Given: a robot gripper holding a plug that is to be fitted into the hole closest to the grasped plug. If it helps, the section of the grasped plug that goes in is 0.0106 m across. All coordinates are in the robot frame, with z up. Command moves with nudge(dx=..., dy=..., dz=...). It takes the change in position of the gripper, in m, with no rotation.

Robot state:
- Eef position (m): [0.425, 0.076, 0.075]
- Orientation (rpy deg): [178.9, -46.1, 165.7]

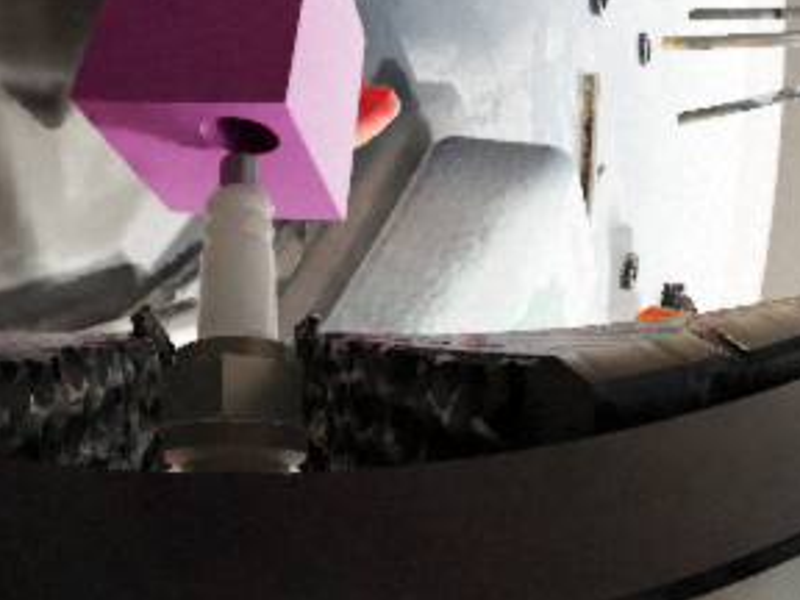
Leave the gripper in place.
nudge(dx=0.000, dy=0.000, dz=0.000)
